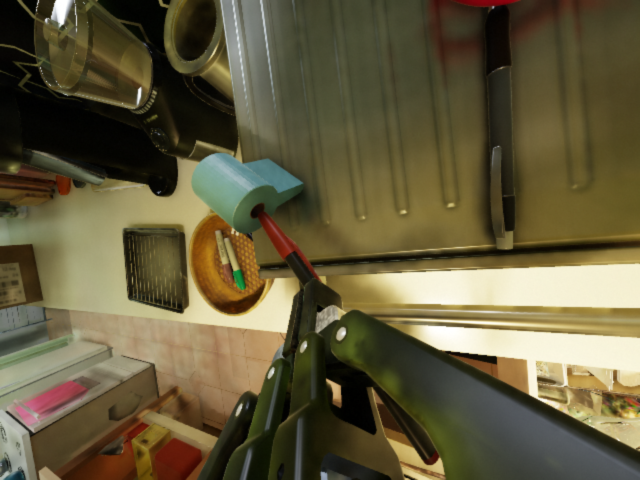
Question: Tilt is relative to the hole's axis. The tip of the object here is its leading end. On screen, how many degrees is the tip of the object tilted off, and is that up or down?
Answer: 13°, up
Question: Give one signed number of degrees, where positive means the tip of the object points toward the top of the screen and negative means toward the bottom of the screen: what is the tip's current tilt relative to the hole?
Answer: 13
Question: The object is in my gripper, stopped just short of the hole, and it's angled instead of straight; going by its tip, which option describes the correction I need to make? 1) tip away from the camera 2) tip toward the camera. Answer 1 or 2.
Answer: 2
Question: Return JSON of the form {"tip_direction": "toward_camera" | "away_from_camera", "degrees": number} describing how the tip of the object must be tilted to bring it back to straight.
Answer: {"tip_direction": "toward_camera", "degrees": 3}
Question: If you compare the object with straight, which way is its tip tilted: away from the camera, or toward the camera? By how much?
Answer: Away from the camera, 3 degrees
